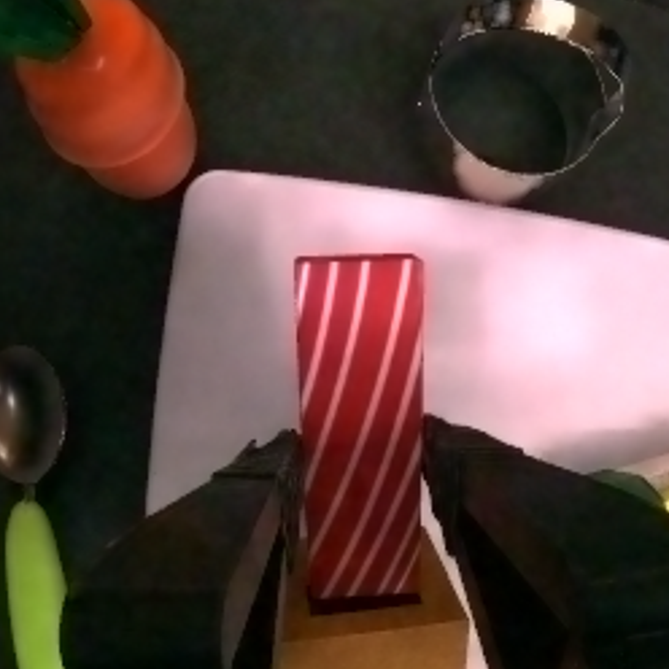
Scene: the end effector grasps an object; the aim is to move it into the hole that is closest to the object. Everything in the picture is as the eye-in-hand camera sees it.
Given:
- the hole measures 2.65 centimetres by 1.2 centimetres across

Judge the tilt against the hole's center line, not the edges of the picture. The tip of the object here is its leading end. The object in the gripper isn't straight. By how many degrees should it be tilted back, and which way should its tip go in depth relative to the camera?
2°, tip away from the camera
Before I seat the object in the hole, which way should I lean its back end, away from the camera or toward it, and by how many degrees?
Toward the camera, by 2 degrees.
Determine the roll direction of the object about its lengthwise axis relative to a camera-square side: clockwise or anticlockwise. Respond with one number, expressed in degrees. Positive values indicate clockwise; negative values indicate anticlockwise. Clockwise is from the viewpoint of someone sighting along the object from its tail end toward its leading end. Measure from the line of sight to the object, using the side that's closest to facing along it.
-6
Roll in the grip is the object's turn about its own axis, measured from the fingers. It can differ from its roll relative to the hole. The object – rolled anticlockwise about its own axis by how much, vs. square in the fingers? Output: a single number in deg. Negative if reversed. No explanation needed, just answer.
3
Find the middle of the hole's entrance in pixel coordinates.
[363, 594]
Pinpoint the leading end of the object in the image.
[363, 585]
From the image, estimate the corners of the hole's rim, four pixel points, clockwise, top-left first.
[305, 586], [411, 574], [423, 603], [310, 616]
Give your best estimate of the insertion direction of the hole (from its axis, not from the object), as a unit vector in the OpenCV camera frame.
[0.00, 0.92, 0.39]
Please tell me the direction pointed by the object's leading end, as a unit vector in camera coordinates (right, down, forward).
[0.00, 0.94, 0.35]
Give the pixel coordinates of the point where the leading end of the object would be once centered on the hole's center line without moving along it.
[362, 586]
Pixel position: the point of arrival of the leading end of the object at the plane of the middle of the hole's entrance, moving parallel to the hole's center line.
[363, 593]
